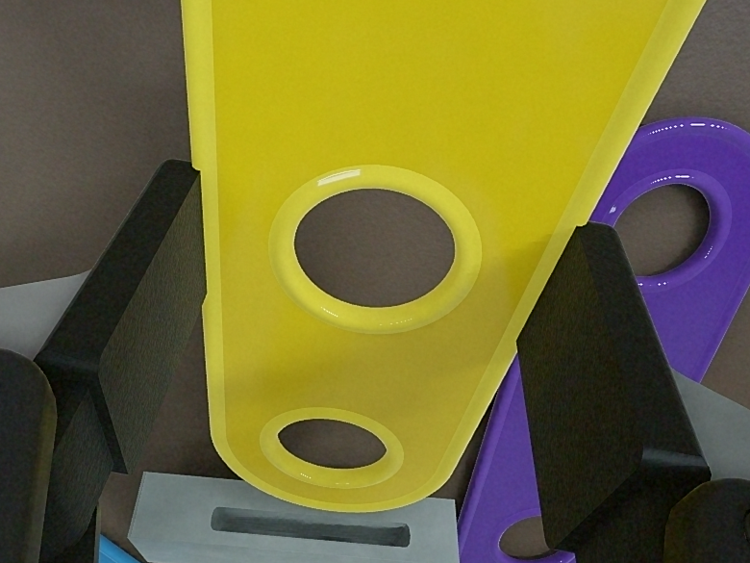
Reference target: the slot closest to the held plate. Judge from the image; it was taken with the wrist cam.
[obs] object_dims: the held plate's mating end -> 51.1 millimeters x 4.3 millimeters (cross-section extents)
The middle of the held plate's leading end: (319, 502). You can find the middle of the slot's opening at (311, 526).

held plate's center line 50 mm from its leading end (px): (346, 375)
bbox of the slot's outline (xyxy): [209, 506, 410, 548]
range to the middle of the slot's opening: 15.7 cm
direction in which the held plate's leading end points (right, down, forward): [-0.10, 0.70, 0.71]

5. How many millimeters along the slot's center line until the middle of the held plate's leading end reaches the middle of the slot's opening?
Unclear from nearly end-on: roughly 4 to 21 mm. A look from the side would settle it.
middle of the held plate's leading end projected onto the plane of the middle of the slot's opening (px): (315, 518)

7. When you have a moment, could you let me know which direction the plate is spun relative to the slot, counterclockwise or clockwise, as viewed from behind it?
Clockwise

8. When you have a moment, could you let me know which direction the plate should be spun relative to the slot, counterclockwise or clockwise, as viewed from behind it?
Counterclockwise

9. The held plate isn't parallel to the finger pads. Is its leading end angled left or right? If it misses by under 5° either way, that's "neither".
neither

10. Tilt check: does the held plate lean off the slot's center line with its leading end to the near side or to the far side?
near side

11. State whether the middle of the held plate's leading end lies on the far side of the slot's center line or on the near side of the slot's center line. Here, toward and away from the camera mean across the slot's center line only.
far side

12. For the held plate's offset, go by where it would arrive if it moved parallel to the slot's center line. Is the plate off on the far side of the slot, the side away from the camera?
Yes
